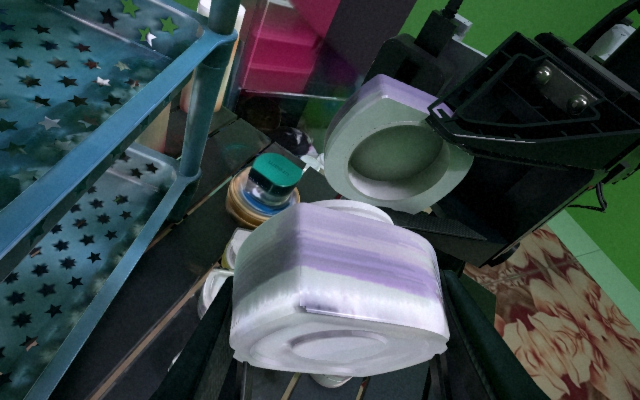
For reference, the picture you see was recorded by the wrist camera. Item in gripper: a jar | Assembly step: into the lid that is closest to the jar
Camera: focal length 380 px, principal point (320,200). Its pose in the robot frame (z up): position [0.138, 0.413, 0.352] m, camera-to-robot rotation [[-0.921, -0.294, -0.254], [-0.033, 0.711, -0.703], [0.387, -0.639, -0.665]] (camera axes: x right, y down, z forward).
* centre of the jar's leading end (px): (333,235)
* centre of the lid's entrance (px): (398,166)
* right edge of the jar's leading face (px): (394,228)
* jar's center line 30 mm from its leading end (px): (338,338)
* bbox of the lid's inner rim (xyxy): [347, 125, 450, 200]
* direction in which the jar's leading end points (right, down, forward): [-0.02, -0.81, 0.59]
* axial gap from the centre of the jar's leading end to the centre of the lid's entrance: 37 mm
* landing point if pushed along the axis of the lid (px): (330,152)
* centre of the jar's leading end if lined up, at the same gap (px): (416,247)
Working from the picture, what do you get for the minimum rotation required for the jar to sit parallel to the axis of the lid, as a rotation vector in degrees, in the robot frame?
[5, 0, -3]
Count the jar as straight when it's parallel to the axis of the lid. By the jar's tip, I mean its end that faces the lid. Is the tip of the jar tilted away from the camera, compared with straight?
No
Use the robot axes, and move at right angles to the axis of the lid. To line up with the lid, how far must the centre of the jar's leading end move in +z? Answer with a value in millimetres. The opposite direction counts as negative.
4
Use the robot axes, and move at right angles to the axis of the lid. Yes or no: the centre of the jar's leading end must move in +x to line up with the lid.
no
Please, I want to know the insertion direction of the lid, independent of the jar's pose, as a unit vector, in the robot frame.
[0.06, -1.00, 0.03]
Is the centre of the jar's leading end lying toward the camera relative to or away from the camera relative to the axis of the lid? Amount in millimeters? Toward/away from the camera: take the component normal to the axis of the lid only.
toward, 12 mm
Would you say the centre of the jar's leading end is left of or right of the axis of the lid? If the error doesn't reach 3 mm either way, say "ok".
left
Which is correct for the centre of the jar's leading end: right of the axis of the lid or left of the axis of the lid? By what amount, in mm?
left, 24 mm
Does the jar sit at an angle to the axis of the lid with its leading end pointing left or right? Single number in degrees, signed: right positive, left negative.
1
